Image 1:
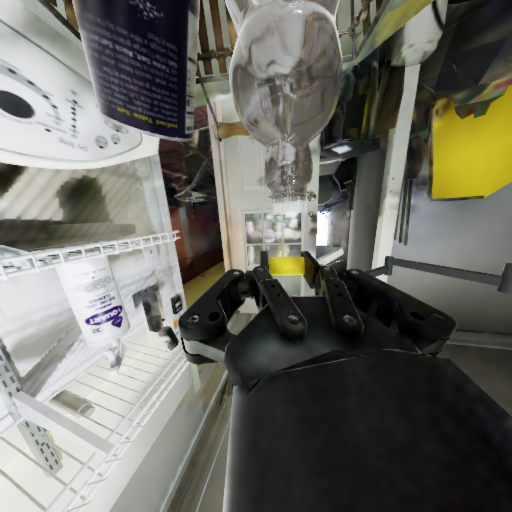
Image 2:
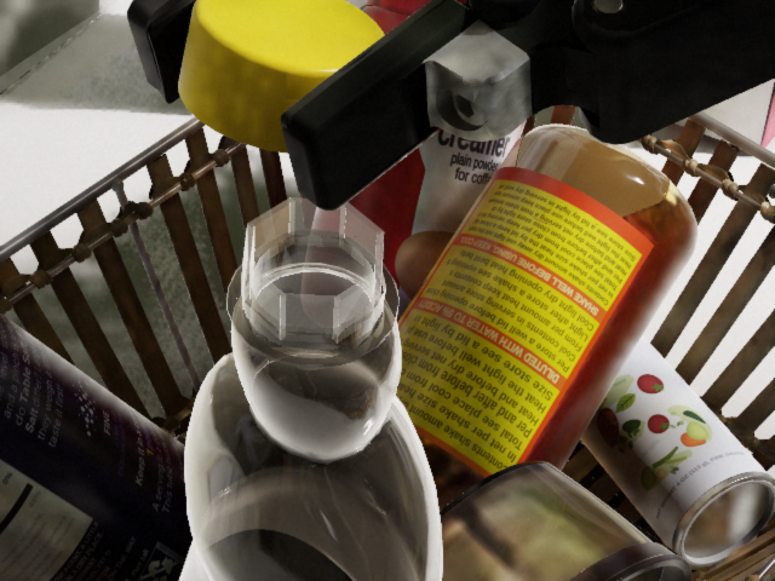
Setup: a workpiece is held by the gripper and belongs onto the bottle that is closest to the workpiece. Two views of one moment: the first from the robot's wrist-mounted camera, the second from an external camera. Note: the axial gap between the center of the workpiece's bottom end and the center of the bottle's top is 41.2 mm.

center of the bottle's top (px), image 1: (288, 213)
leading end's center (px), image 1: (285, 257)
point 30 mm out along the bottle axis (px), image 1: (289, 248)
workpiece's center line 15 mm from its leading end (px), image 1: (286, 273)
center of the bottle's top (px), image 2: (314, 247)
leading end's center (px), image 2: (274, 103)
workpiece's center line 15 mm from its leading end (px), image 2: (291, 27)
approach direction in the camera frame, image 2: [-0.04, 0.67, 0.74]
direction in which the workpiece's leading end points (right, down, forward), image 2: [-0.23, 0.81, 0.54]
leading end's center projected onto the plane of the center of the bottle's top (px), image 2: (276, 263)
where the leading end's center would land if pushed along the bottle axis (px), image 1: (285, 214)
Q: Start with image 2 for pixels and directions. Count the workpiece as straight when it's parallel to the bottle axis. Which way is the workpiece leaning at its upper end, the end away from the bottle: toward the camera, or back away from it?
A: Back away from it
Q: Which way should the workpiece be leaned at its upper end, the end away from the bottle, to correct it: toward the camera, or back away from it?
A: Toward the camera
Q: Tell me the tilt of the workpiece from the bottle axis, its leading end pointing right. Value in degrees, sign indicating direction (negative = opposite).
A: -12
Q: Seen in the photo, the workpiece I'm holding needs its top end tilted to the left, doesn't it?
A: Yes
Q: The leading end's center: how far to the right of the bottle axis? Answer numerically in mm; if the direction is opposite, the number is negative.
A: -7
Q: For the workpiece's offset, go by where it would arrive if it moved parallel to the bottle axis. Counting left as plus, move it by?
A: -7 mm
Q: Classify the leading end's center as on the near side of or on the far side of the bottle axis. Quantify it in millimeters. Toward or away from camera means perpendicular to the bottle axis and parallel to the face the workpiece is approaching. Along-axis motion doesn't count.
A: near side, 4 mm
